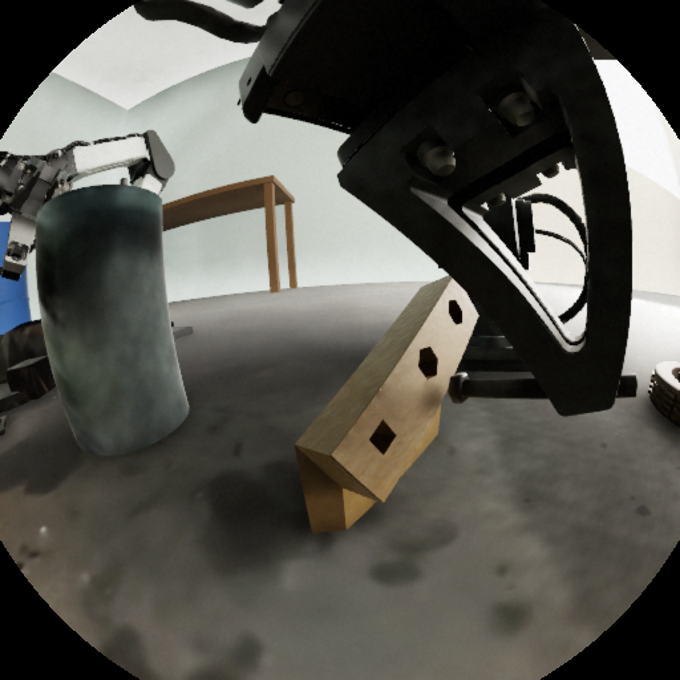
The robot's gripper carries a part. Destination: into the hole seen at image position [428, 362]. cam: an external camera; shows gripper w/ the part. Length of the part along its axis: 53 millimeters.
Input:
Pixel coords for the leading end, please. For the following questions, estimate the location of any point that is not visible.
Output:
(453, 387)

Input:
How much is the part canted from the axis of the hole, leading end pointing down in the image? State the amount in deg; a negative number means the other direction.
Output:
-7

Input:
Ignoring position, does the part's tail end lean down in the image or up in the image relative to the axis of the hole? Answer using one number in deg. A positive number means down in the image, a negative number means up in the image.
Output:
7

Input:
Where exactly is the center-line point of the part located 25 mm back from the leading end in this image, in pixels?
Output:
(533, 388)

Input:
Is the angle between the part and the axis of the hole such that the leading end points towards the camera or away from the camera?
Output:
towards

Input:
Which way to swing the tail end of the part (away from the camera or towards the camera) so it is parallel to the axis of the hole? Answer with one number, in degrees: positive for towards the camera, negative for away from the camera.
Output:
2

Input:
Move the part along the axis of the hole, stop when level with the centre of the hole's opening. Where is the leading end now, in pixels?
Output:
(442, 389)

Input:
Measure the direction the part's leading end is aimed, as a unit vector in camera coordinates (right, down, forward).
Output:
[-0.59, 0.08, 0.80]

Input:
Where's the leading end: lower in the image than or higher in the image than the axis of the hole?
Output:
lower

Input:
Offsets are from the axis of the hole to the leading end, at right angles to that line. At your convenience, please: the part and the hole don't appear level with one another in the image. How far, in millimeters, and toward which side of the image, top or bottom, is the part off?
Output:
Toward the bottom, 8.6 mm

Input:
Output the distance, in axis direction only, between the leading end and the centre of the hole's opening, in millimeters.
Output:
4.4

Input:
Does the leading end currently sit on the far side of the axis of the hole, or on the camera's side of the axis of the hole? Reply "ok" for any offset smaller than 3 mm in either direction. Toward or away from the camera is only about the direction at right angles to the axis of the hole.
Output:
far side

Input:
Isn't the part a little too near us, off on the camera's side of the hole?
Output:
No

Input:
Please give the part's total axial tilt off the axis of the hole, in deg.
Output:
7
